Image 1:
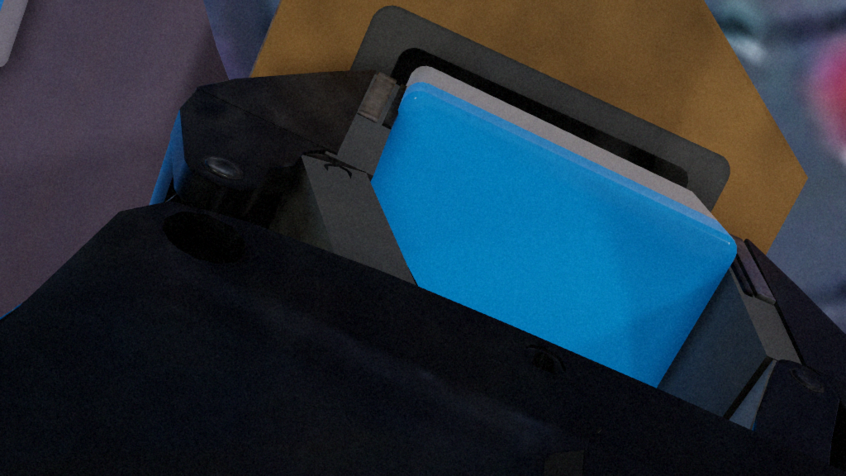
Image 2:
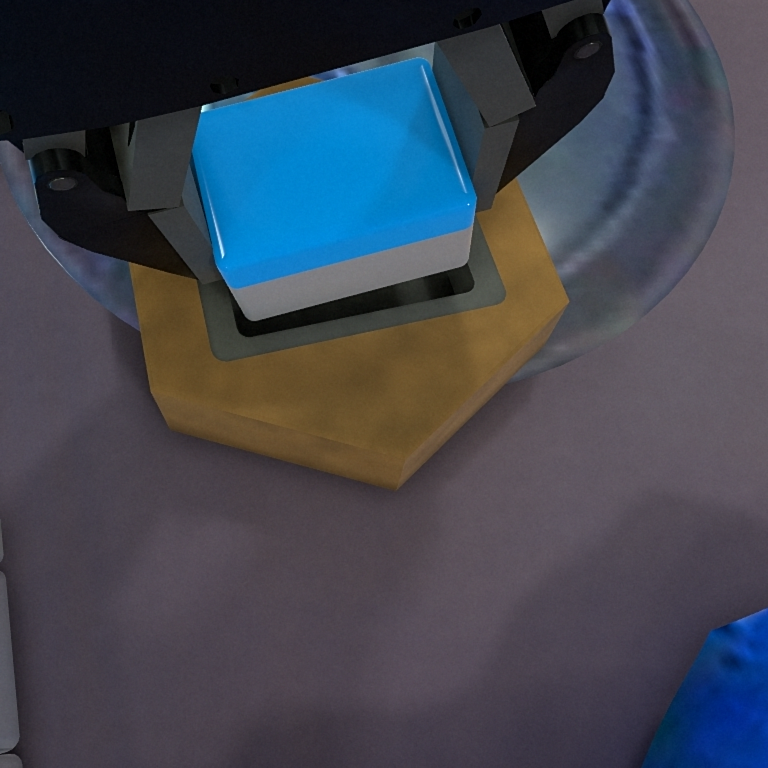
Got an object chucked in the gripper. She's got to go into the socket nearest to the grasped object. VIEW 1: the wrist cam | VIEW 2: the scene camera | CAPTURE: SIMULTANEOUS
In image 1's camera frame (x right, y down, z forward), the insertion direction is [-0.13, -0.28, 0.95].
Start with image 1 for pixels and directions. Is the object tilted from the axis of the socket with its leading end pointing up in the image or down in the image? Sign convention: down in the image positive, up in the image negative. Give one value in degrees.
-1
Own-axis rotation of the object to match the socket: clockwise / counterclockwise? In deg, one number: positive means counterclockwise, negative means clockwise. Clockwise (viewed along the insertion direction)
1
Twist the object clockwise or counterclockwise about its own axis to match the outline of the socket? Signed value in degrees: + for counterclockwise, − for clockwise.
1
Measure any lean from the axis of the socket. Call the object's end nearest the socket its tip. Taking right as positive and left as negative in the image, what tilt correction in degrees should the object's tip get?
-10°
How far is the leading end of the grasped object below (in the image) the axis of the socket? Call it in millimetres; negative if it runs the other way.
-0.3
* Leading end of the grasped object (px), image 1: (511, 225)
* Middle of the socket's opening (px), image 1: (503, 218)
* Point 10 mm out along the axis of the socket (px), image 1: (516, 234)
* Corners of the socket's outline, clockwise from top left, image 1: (405, 42), (693, 173), (589, 373), (307, 264)
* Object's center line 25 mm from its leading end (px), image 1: (519, 276)
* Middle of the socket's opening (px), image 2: (339, 240)
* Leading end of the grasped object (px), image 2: (340, 225)
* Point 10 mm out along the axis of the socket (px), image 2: (340, 214)
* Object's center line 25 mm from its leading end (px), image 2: (327, 161)
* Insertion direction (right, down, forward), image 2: [-0.07, 0.41, 0.91]
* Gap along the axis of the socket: 5.6 mm
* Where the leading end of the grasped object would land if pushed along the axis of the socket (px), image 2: (339, 239)
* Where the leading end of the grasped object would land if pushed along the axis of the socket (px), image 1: (504, 216)
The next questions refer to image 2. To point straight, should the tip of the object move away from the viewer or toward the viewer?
toward
